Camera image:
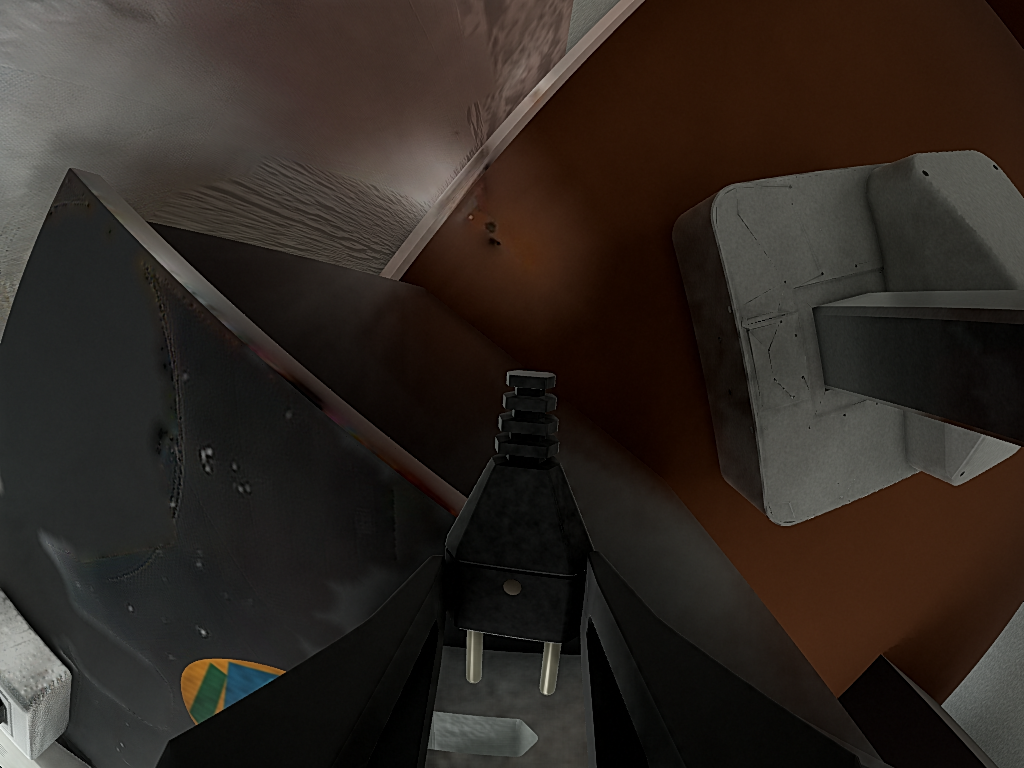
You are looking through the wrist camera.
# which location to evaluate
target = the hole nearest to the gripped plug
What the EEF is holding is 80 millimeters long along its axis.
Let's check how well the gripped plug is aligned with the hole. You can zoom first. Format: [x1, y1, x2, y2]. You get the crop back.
[230, 258, 740, 768]
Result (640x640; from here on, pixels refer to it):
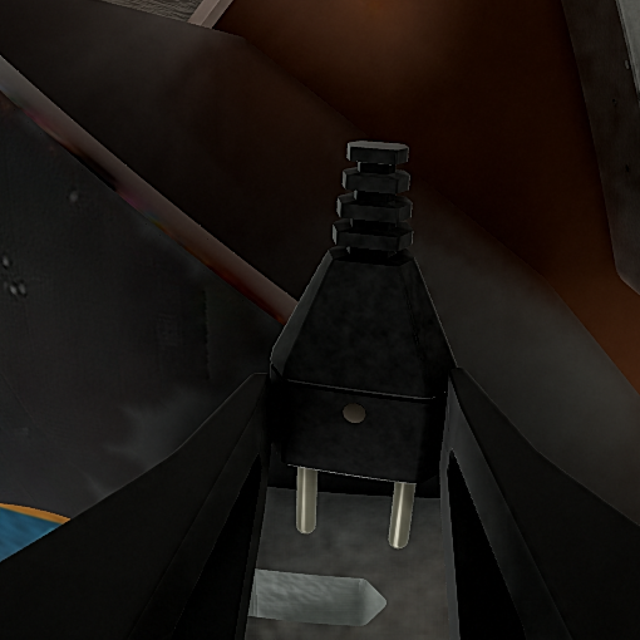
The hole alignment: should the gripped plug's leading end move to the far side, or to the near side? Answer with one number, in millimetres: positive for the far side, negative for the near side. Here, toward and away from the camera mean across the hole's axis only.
-2.0
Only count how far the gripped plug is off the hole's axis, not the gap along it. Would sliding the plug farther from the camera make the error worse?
Yes
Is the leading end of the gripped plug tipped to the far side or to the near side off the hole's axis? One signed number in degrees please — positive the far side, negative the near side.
0.0
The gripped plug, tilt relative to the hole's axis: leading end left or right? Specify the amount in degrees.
0.8 degrees right
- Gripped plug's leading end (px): [351, 539]
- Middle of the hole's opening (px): [304, 597]
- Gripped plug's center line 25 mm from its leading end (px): [358, 441]
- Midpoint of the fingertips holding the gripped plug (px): [357, 396]
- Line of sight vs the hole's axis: 42.8 degrees
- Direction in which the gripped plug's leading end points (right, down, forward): [-0.06, 0.99, 0.13]
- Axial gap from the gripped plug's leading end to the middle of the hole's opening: 17.2 mm
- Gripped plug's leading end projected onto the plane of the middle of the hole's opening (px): [345, 594]
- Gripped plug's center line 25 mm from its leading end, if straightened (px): [360, 441]
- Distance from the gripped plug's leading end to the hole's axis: 8.9 mm
